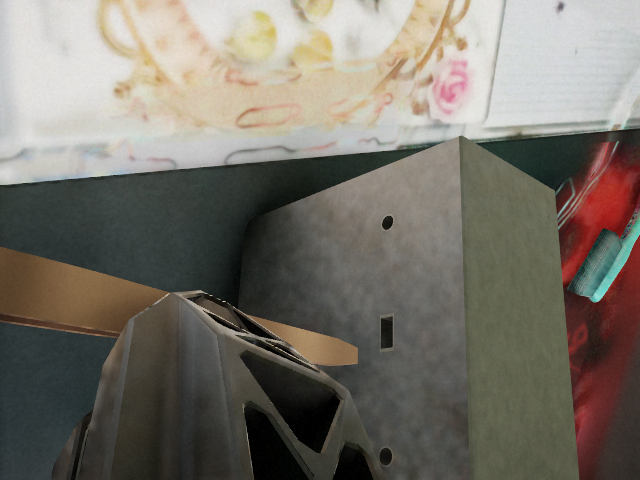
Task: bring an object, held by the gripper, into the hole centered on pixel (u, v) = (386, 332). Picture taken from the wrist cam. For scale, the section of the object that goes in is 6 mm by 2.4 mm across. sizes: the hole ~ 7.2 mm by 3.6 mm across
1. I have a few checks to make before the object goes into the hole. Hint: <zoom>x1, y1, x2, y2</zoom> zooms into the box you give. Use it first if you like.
<zoom>310, 220, 520, 430</zoom>
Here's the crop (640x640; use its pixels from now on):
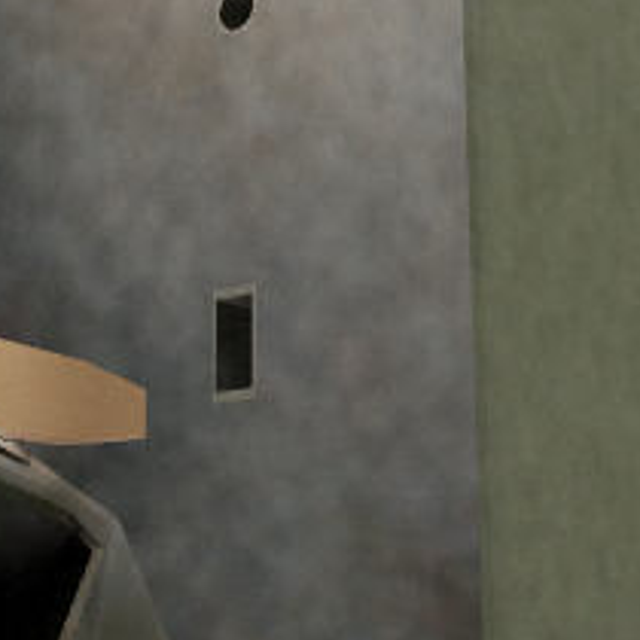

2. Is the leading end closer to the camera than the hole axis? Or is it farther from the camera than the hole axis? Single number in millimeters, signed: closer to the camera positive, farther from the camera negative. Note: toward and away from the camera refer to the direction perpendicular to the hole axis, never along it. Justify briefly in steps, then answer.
Leading end at (132, 415), hole at (233, 343)
Gap along the axis ≈ 15.6 mm
Pushed straight in, it lands at (284, 446)
Its miss has a component of 70.3 px closer to the camera
Scale that way ≈ 10.14 px/mm
Offset = 70.3 / 10.14 = 6.9 mm
=> 6.9

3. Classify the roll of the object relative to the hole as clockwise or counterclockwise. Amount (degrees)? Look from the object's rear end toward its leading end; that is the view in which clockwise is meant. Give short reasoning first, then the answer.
Across its leading end, its midline runs from (132, 443) to (132, 387)
Matched to the hole, that would run from (131, 443) to (133, 387)
So it's rolled about 2° counterclockwise
=> counterclockwise, 2 degrees
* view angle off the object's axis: 47 degrees
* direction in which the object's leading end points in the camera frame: [0.75, 0.25, 0.62]
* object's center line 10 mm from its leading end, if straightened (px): (23, 392)
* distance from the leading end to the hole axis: 9.5 mm
